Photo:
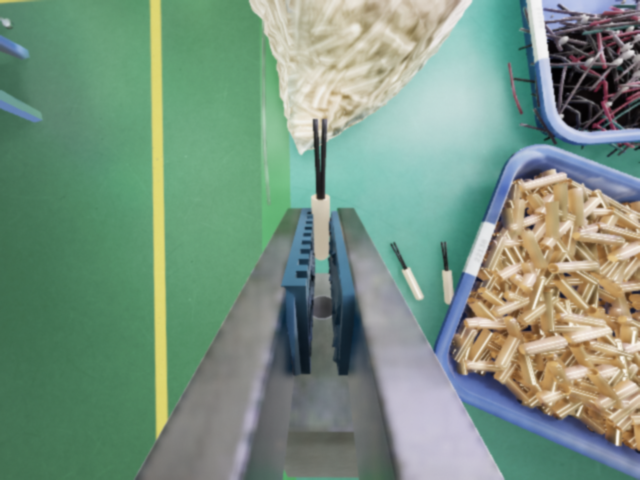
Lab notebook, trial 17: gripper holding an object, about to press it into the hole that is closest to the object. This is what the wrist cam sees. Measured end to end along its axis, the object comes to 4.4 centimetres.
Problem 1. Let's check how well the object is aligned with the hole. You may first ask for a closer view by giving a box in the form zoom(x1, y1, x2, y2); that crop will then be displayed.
zoom(240, 160, 410, 330)
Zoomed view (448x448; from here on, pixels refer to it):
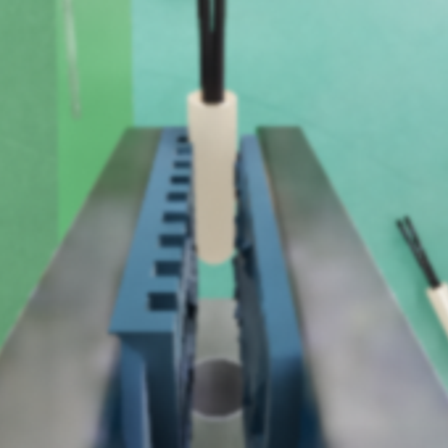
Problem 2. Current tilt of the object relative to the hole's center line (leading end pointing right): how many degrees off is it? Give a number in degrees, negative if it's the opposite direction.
-1
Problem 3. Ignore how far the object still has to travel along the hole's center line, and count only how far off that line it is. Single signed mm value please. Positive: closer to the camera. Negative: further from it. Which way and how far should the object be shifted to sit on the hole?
3
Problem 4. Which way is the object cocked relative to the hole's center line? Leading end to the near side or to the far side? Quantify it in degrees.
far side, 1 degree
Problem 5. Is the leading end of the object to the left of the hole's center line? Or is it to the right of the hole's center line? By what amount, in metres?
0.000 m
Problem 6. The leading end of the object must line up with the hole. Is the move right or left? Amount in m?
0.000 m
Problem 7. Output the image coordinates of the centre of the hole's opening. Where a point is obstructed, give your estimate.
(217, 386)
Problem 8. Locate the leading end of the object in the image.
(213, 255)
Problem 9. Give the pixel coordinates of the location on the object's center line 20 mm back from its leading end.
(212, 121)
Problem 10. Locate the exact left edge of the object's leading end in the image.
(193, 256)
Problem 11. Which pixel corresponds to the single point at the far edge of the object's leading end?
(213, 243)
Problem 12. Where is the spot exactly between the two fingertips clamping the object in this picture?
(213, 210)
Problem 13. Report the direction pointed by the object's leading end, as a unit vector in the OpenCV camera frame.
[0.01, 0.85, 0.53]
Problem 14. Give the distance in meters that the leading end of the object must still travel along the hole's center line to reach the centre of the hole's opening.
0.023 m
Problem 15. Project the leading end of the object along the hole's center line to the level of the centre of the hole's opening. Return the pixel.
(217, 372)
